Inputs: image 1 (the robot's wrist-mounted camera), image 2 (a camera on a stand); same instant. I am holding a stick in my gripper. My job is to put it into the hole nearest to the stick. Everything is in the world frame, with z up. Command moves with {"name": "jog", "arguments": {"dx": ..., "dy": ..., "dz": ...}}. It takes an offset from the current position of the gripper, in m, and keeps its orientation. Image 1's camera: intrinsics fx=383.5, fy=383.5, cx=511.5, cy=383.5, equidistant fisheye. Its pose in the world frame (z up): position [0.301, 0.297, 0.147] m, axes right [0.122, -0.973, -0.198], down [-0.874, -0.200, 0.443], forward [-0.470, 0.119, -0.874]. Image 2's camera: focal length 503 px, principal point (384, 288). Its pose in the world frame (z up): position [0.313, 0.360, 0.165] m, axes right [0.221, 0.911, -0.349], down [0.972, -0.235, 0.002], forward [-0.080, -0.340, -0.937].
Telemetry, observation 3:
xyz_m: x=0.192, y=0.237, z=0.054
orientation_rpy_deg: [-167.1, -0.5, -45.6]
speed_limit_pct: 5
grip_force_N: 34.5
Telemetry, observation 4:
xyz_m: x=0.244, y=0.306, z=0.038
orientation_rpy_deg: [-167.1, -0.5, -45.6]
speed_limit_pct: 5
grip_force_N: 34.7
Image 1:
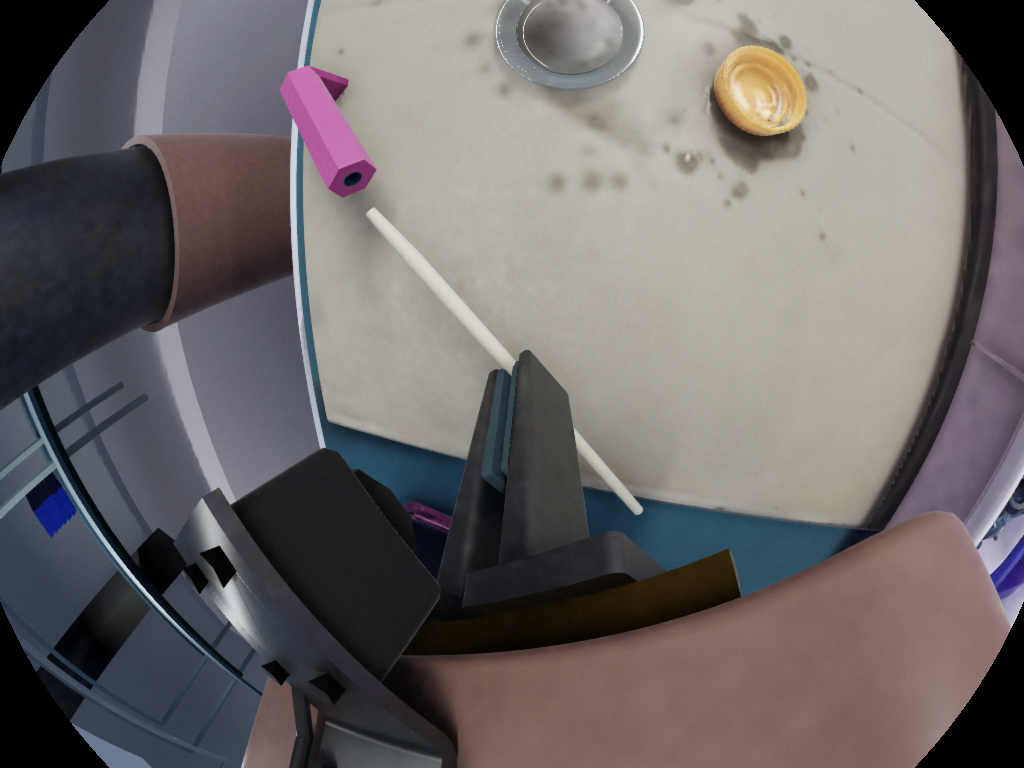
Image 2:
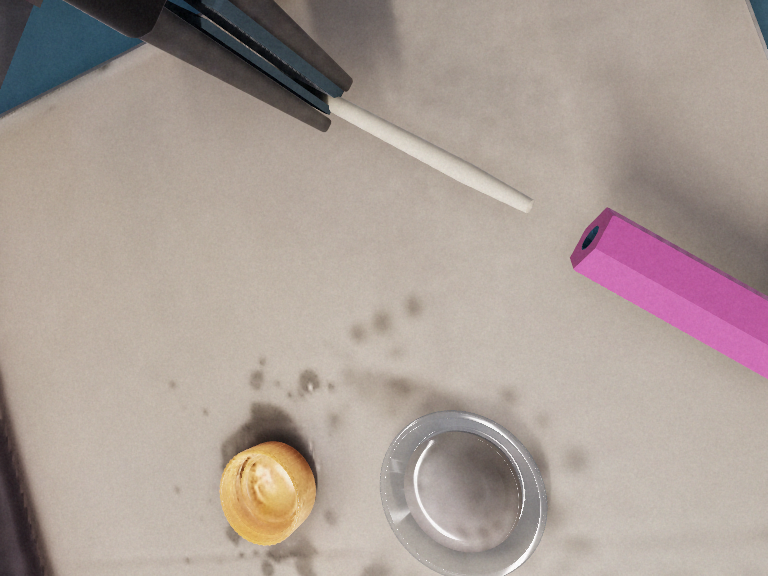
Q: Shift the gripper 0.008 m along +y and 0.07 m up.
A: {"name": "jog", "arguments": {"dx": 0.000, "dy": 0.008, "dz": 0.070}}

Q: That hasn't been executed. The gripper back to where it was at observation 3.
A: {"name": "jog", "arguments": {"dx": -0.052, "dy": -0.069, "dz": 0.016}}

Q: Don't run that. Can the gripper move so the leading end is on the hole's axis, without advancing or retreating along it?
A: {"name": "jog", "arguments": {"dx": -0.001, "dy": 0.000, "dz": -0.002}}
